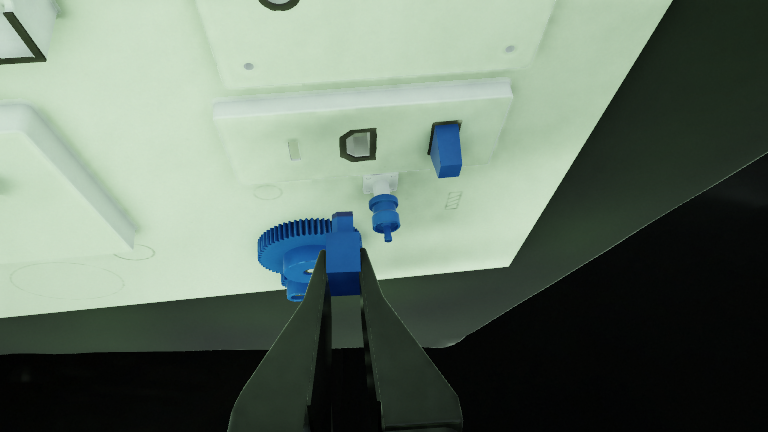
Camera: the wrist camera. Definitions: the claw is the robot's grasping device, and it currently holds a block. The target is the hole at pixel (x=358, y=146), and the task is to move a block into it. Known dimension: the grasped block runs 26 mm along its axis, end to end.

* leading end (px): (342, 222)
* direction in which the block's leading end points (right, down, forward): [-0.06, -0.85, 0.52]
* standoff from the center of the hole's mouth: 36.1 mm
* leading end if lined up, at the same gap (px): (367, 221)
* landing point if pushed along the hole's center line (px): (335, 147)

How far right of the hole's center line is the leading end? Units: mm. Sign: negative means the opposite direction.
-9.7

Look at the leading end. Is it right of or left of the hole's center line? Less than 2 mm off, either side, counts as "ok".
left

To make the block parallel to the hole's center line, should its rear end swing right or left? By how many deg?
right, 3 deg

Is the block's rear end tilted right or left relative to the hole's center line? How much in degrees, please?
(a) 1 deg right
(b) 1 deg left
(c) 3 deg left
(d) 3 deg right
c

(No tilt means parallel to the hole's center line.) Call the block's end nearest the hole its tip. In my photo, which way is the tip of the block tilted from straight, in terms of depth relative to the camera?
Away from the camera

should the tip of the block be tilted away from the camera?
no
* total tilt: 5 deg
